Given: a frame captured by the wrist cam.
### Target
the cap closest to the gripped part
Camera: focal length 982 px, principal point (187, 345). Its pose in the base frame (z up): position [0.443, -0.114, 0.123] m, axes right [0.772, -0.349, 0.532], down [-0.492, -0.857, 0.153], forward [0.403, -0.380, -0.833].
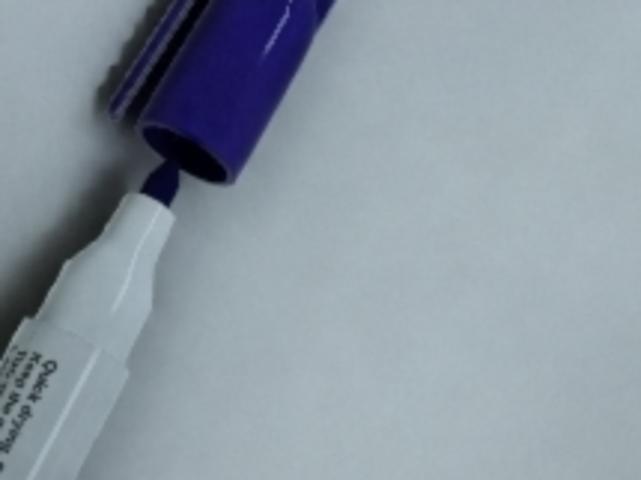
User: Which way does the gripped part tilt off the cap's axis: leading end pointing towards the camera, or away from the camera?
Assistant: Away
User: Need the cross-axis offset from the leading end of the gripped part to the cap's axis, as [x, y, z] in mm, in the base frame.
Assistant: [0.8, -1.4, -1.5]
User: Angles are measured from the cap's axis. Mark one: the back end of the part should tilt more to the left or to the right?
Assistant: left
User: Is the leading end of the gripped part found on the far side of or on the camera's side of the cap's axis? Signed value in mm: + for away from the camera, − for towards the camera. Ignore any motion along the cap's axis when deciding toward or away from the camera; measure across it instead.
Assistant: -2.1
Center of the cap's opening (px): (185, 155)
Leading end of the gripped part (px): (175, 160)
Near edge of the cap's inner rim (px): (193, 141)
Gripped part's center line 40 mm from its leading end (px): (33, 428)
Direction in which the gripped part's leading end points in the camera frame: [0.44, -0.87, 0.22]
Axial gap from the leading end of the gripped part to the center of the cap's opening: 2.0 mm
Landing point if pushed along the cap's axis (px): (182, 147)
